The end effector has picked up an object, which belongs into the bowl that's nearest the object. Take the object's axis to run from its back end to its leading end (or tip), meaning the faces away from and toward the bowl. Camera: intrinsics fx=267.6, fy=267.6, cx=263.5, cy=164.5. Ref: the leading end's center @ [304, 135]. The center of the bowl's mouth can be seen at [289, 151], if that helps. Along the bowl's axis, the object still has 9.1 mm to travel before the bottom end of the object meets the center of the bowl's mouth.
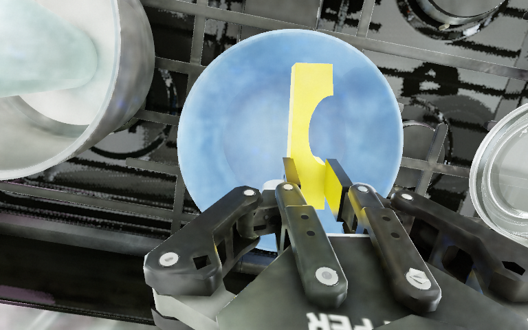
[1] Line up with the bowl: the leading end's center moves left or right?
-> Left

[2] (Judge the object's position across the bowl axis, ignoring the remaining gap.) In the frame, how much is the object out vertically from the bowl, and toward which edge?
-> 13 mm, toward the top edge

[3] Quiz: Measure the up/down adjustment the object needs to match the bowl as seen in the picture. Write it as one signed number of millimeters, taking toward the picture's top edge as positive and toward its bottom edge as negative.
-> -13 mm

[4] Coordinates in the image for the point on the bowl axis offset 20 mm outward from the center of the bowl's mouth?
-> [292, 157]

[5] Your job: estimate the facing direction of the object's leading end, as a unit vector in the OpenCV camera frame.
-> [0.00, -0.24, 0.97]

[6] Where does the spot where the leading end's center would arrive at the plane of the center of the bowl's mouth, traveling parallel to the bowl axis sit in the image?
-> [302, 133]
